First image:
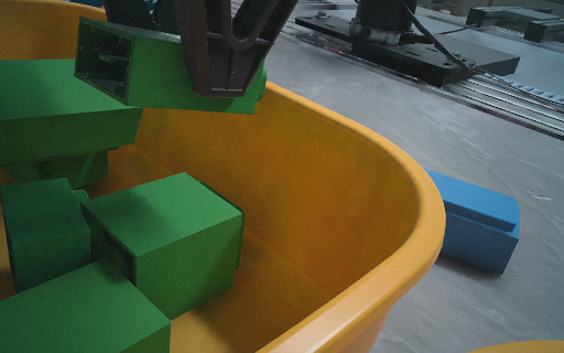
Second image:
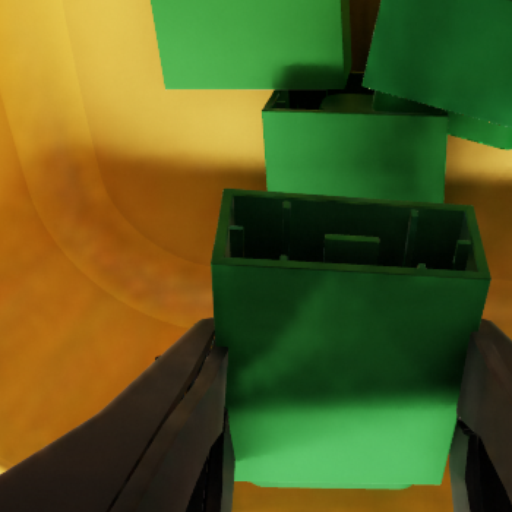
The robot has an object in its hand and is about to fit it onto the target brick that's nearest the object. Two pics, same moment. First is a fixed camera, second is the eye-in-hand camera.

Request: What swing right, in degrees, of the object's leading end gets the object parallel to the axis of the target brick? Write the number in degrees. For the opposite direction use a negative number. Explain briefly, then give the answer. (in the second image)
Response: Leading end at x=341, y=312
10 mm back along its center line: x=342, y=360
If it were straight, that would be at x=335, y=348
The difference has a component of 8.8 px right
At about 7.51 px/mm, that's 8.8 / 7.51 = 1.2 mm
Its back end leans asin(1.2 / 10) = 7° that way, so its leading end points left
Answer: 7
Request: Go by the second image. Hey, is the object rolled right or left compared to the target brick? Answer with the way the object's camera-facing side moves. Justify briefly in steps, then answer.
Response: Across its leading end, its midline runs from x=228, y=307 to x=450, y=317
Matched to the target brick, that would run from x=228, y=315 to x=451, y=310
So it's rolled about 5° right
Answer: Right
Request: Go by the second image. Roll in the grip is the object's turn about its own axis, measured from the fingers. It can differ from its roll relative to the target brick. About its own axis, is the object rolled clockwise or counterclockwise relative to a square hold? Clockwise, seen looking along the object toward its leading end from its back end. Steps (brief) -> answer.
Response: Across its leading end, its midline runs from x=228, y=307 to x=450, y=317
Square in the fingers, that would run from x=228, y=310 to x=450, y=314
So it's rolled about 2° clockwise
Answer: Clockwise
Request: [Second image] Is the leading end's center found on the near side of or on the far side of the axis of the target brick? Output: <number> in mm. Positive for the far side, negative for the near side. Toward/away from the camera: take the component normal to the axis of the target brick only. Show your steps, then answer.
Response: The second image: leading end at x=341, y=312, target brick at x=356, y=220
The first image: leading end at x=165, y=96, target brick at x=163, y=207
Let g be the gap along the axis, d the offset away from the second image's camera, and s the offset to the right in the second image
s ≈ 0.0 mm
In the second image it looks 13.2 mm out along the axis: 0.38 g + 0.93 d = 13.2
In the first image it looks 30.7 mm out along the axis: 0.84 g + 0.24 d + 0.49 s = 30.7
Solving: g = 36.8 mm, d = -0.8 mm
Answer: -0.8
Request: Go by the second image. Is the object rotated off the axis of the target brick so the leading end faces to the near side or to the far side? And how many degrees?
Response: Near side, 10 deg
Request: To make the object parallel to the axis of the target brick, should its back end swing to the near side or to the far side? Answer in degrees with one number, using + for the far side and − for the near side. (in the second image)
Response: -10
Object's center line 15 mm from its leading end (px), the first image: x=174, y=41
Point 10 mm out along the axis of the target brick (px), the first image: x=164, y=180
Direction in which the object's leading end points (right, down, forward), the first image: [-0.22, 0.94, 0.28]
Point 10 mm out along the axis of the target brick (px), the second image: x=352, y=242
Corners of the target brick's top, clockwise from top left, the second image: x=259, y=108, x=450, y=114, x=439, y=316, x=274, y=311
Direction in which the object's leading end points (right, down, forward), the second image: [-0.08, -0.70, 0.71]
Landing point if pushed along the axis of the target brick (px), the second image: x=356, y=216
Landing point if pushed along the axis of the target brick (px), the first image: x=161, y=208
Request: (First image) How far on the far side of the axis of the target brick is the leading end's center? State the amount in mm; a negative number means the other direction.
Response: -0.3
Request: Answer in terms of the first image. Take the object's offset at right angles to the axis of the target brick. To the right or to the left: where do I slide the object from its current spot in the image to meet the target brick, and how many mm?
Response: To the right, 0.6 mm
